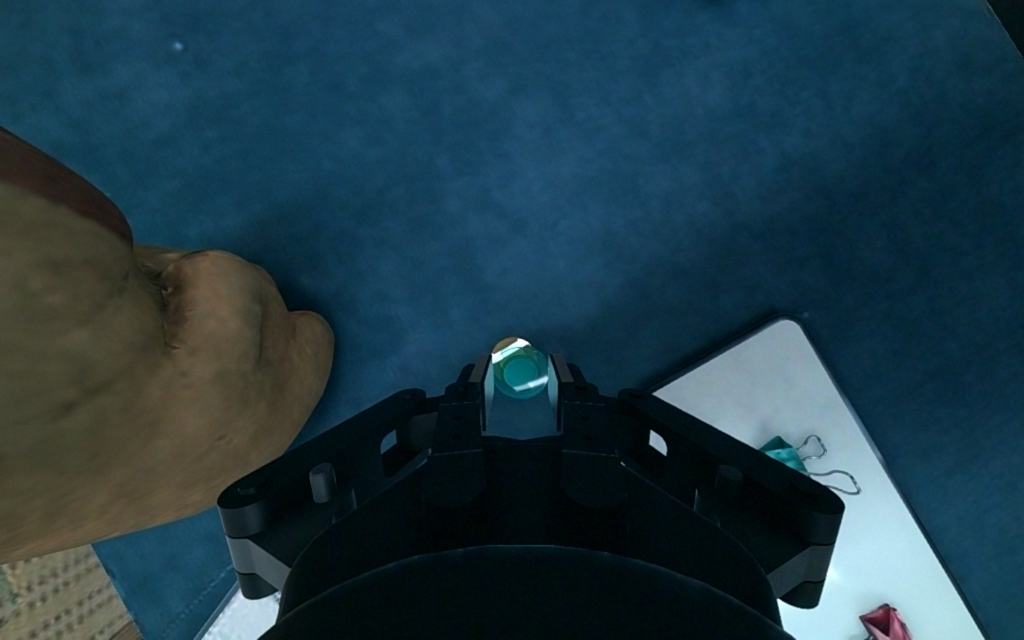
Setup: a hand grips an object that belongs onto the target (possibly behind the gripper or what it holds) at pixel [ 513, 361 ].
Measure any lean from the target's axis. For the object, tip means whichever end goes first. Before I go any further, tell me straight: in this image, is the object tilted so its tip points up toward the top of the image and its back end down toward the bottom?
Yes
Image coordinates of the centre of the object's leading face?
x=520, y=369
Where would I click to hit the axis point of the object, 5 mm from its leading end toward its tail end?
x=520, y=373
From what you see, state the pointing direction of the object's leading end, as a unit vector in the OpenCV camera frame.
[0.02, -0.32, 0.95]
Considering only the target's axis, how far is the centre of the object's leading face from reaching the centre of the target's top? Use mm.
Unclear from nearly end-on: probably 26 to 47 mm. A side view would settle it.
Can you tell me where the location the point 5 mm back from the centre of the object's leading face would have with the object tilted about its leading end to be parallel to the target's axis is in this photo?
x=520, y=371
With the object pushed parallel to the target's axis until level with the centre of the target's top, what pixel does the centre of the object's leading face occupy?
x=520, y=360
